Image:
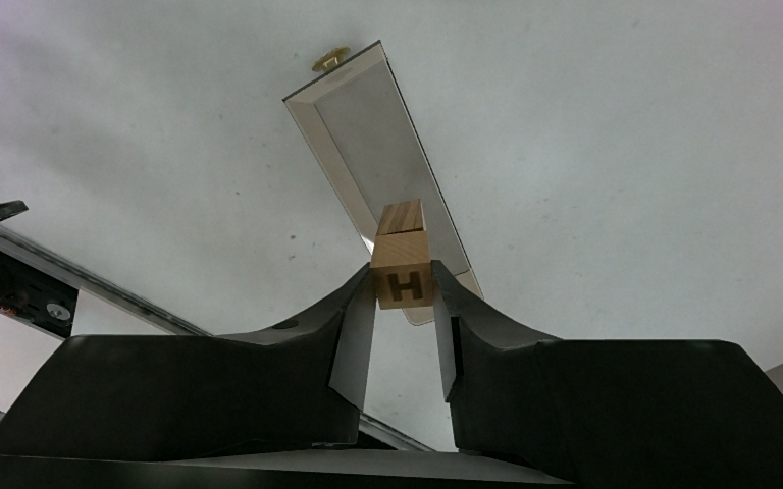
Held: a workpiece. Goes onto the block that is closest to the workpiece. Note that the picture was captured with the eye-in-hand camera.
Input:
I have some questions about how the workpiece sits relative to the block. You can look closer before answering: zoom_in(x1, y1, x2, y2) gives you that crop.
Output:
zoom_in(350, 200, 480, 330)
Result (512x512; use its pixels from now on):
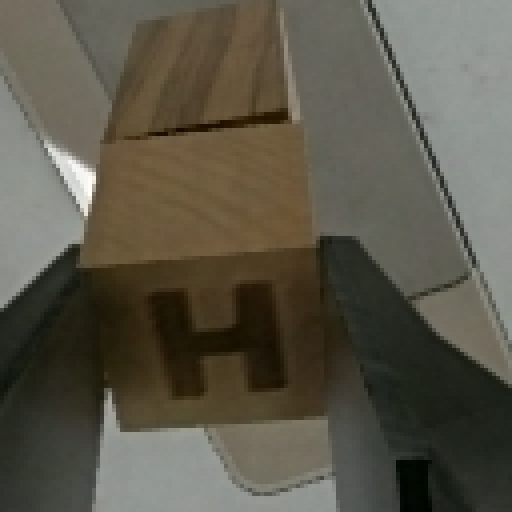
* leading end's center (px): (214, 212)
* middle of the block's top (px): (213, 209)
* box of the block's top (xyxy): [99, 106, 322, 301]
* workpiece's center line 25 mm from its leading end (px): (211, 323)
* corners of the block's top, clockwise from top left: (99, 141), (290, 106), (322, 274), (143, 301)
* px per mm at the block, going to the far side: 5.7
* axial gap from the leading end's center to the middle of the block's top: 4.2 mm
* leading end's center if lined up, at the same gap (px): (212, 222)
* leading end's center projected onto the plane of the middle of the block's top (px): (215, 200)
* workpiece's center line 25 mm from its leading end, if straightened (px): (209, 303)
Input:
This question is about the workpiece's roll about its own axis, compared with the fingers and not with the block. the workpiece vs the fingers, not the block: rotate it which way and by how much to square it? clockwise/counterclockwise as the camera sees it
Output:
clockwise, 6°
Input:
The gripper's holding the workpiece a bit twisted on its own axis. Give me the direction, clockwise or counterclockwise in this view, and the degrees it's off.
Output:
Counterclockwise, 6°
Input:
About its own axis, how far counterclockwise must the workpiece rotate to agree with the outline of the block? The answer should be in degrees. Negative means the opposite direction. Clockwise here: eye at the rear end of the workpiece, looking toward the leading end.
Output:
4
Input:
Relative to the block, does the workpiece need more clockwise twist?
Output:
No.
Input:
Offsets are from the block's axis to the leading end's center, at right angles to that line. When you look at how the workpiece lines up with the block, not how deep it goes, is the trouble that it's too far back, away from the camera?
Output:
No
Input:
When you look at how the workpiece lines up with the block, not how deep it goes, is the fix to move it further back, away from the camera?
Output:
Yes
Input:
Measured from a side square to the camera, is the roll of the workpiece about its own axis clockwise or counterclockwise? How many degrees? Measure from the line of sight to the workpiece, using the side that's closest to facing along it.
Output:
counterclockwise, 9°
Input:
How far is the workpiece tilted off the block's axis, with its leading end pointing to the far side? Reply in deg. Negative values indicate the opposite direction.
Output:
-7
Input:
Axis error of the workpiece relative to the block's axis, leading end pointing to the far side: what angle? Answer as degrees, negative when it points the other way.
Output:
-7
